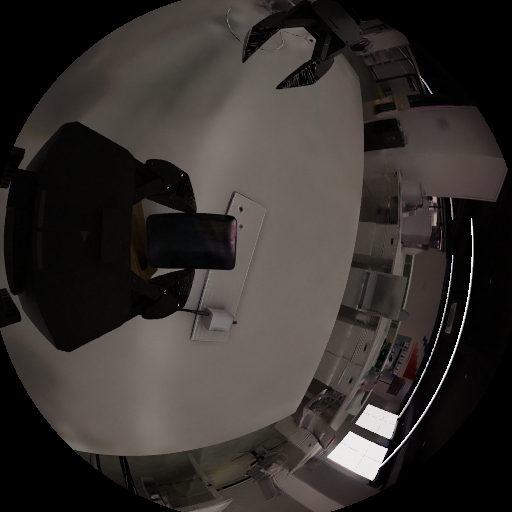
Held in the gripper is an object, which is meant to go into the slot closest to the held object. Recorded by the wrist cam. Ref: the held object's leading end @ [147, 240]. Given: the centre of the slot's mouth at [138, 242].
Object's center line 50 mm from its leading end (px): [188, 241]
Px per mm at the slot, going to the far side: 0.4
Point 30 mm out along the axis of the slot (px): [160, 236]
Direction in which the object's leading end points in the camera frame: [-0.99, -0.03, -0.17]
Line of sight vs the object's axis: 66°
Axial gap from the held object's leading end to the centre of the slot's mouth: 13.3 mm
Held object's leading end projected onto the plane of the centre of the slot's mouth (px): [138, 243]
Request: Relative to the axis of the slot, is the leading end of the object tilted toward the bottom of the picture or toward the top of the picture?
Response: Up
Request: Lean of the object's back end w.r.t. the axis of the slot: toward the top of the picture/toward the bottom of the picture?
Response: Down
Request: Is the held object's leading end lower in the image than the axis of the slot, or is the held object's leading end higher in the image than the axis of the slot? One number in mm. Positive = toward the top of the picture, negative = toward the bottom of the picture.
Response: -0.7
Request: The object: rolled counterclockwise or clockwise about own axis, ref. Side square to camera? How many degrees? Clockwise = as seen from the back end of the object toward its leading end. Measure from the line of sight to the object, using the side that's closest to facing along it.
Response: Counterclockwise, 10°
